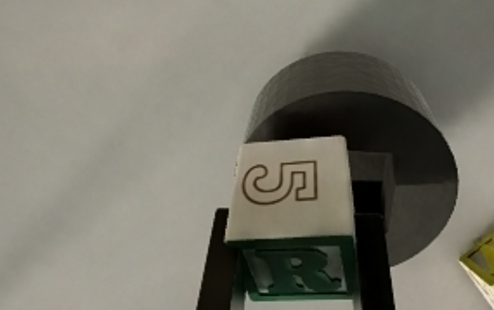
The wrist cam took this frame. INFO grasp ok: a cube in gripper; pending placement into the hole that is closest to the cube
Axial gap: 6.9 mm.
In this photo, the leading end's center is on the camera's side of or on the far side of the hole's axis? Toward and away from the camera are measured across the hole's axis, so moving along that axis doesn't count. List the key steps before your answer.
Leading end at (298, 173), hole at (343, 192)
Gap along the axis ≈ 6.9 mm
Pushed straight in, it lands at (299, 159)
Its miss has a component of 33.0 px towards the camera
Scale that way ≈ 2.63 px/mm
Offset = 33.0 / 2.63 = 12.5 mm
Final answer: Camera's side
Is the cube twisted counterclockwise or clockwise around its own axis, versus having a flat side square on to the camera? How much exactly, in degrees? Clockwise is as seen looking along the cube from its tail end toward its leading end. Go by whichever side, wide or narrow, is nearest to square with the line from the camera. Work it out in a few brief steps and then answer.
Across its leading end, its midline runs from (249, 176) to (349, 169)
Square to the camera, that would run from (248, 170) to (349, 175)
So it's rolled about 10° counterclockwise
Final answer: Counterclockwise, 10 degrees
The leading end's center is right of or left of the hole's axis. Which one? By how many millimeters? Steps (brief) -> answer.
Leading end at (298, 173), hole at (343, 192)
Gap along the axis ≈ 6.9 mm
Pushed straight in, it lands at (299, 159)
Its miss has a component of 43.3 px left
Scale that way ≈ 3.15 px/mm
Offset = 43.3 / 3.15 = 13.7 mm
Final answer: Left, 13.7 mm
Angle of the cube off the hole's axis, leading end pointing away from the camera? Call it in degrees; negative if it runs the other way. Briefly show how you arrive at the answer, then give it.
If it were straight, the cube would be seen about 35° from end-on
It's seen about 51° from end-on
Its tail end leans 51 - 35 = 16° away from the camera, so its leading end points towards the camera
Final answer: -16
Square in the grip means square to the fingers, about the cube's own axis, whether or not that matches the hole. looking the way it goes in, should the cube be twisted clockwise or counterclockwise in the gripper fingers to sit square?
clockwise
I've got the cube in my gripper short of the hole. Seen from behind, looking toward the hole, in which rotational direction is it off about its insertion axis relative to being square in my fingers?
Counter-clockwise
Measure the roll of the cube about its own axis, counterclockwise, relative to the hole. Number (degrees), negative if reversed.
11
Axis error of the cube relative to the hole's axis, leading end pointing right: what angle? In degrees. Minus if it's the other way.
1
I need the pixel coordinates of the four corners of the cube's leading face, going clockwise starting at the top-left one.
(238, 142), (345, 133), (354, 200), (259, 206)
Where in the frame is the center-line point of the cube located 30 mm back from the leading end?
(295, 269)
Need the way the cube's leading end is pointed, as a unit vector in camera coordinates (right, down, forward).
[0.07, -0.60, 0.80]
